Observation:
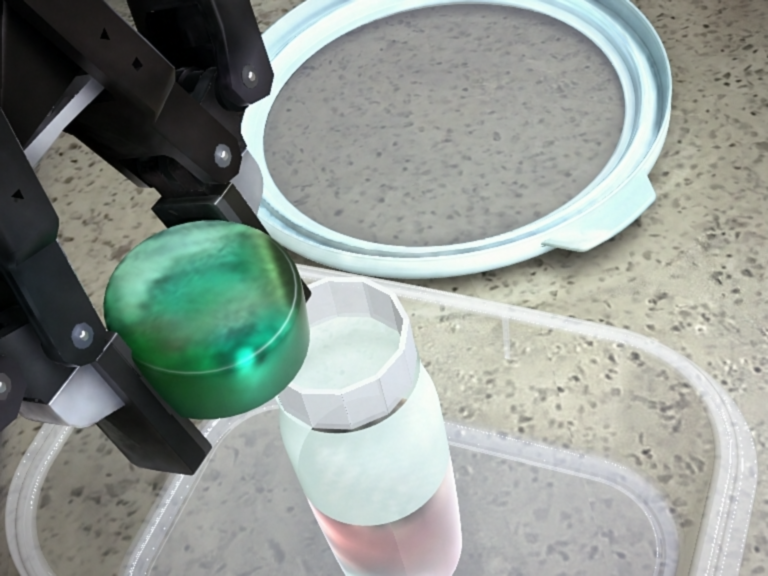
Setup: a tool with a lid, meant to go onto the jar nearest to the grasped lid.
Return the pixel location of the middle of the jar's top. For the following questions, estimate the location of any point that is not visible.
[334, 333]
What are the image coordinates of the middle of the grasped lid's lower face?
[214, 339]
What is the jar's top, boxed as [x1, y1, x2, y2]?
[260, 276, 408, 394]
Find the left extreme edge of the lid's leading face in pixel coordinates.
[120, 367]
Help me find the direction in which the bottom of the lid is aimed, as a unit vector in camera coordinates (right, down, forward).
[0.03, 0.61, 0.79]
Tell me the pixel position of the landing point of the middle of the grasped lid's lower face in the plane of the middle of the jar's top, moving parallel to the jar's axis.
[236, 390]
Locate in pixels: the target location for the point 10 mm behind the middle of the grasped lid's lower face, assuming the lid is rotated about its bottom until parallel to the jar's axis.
[202, 311]
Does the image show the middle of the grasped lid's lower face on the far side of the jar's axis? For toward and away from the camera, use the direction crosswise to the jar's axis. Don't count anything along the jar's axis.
no
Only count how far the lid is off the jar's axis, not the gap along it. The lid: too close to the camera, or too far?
Too close
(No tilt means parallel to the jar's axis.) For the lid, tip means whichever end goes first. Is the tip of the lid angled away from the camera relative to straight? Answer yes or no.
yes
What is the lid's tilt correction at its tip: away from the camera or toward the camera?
The tip needs 6° toward the camera.
